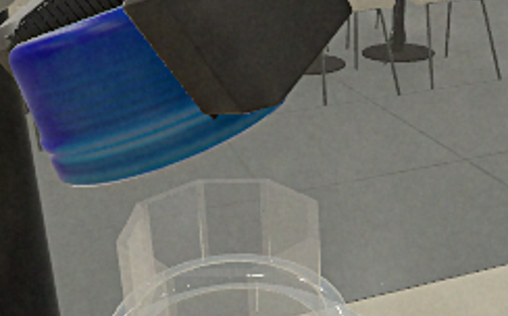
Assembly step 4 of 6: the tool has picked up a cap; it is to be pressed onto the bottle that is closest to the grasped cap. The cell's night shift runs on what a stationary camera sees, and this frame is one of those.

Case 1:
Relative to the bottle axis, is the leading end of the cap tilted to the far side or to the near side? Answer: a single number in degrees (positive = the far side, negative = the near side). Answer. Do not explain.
-6
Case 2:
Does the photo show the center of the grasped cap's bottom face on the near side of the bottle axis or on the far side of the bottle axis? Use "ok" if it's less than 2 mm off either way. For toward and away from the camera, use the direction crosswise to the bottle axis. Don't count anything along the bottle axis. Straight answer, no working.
far side
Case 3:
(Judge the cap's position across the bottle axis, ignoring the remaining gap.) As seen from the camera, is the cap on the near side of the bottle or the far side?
far
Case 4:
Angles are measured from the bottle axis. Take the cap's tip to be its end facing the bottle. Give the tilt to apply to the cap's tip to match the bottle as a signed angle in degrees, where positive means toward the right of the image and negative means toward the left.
-16°
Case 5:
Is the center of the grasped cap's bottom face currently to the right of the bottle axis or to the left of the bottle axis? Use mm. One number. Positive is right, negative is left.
-4.8
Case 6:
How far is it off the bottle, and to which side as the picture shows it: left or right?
4.8 mm to the left
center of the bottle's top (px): (221, 220)
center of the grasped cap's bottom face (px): (176, 129)
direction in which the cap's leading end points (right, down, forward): [0.33, 0.91, 0.23]
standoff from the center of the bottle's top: 10.3 mm
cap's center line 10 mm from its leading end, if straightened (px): (169, 55)
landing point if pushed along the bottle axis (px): (183, 200)
